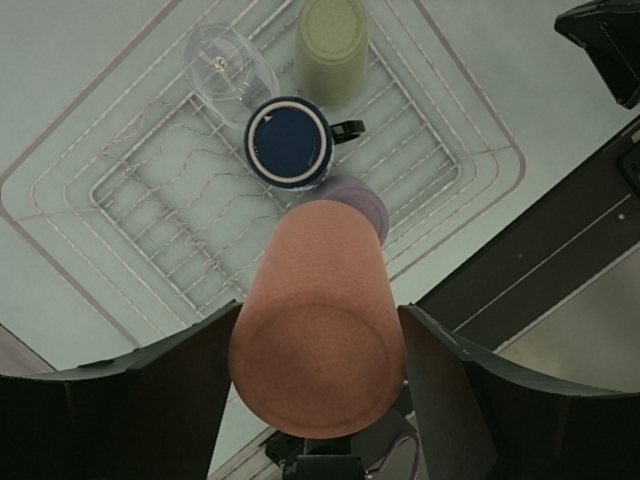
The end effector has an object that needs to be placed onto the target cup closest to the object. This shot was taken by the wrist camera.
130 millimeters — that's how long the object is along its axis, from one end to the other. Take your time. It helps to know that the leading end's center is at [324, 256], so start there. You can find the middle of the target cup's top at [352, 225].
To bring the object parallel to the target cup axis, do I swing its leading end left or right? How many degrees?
1.3 degrees left
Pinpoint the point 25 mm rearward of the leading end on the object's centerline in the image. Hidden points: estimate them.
[323, 267]
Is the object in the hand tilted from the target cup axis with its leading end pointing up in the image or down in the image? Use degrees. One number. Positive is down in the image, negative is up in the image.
-4.2
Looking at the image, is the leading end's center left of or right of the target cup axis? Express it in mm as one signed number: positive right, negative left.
-22.8
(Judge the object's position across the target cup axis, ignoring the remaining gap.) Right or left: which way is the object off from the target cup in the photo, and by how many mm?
Left, 22.8 mm
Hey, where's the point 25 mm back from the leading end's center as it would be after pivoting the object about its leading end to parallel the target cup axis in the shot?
[324, 264]
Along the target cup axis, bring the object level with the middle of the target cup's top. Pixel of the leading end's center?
[324, 252]
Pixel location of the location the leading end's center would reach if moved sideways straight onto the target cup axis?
[354, 228]
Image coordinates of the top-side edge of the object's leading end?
[324, 199]
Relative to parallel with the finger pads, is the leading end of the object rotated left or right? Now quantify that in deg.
0.3 degrees right
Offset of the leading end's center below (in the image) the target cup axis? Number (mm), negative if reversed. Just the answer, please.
21.7
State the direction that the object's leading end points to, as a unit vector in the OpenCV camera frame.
[0.03, -0.26, 0.96]
